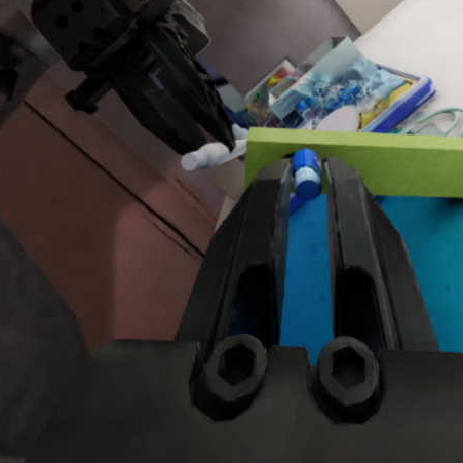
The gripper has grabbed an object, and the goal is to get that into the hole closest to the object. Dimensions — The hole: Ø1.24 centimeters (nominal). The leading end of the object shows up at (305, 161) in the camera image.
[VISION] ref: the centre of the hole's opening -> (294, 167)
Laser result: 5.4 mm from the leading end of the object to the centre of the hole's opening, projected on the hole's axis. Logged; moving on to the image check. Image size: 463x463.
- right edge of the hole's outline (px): (310, 164)
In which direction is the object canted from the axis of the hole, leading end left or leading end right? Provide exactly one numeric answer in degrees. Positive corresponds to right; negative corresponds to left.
4
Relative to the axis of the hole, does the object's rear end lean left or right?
left
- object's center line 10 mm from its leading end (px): (307, 175)
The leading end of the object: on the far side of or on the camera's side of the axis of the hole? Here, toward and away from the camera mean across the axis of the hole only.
camera's side
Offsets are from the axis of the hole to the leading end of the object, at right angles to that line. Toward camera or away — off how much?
3.8 mm toward the camera.
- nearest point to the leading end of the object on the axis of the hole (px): (295, 173)
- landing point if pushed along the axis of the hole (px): (304, 156)
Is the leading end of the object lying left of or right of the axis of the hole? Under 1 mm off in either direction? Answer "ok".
right
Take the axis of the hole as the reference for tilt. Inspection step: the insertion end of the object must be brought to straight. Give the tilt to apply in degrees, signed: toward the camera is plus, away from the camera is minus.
-4°
